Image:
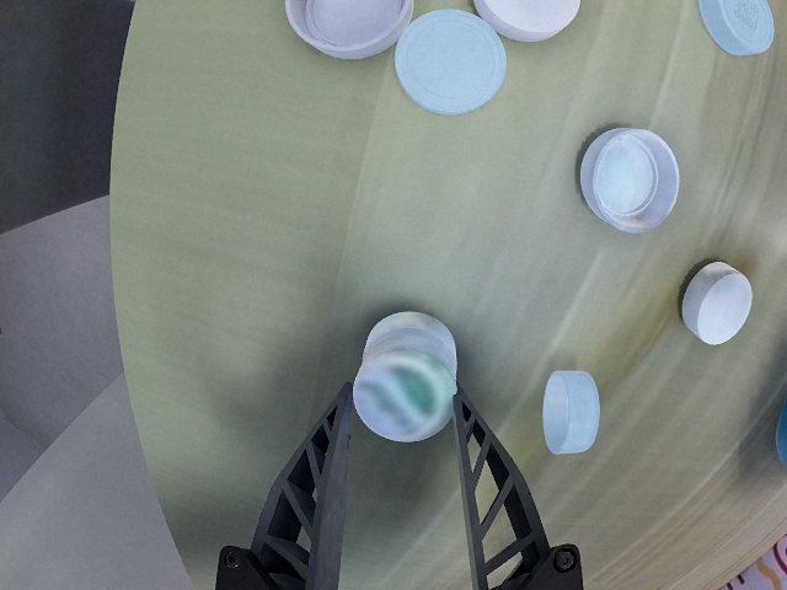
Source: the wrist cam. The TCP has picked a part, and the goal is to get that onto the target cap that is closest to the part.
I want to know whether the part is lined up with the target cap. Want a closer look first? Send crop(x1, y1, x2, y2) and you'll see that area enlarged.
crop(310, 290, 480, 460)
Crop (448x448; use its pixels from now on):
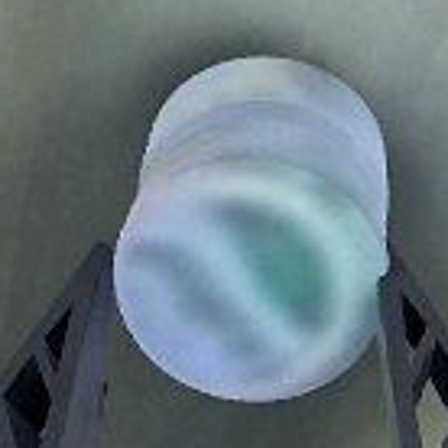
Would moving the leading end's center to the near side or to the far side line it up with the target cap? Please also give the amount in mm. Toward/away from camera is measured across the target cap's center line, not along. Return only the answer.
Far side, 0.3 mm
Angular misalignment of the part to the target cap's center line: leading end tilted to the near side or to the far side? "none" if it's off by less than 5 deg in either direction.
Far side
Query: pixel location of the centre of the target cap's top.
(261, 211)
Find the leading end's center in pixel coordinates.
(258, 237)
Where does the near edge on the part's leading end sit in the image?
(270, 117)
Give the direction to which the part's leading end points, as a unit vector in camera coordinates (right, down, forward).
[0.10, -0.20, 0.97]
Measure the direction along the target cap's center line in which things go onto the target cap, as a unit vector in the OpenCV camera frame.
[0.09, -0.40, 0.91]
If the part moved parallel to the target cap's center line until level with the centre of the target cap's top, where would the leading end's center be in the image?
(261, 209)
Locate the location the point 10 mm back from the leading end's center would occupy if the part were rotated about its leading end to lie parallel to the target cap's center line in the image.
(253, 286)
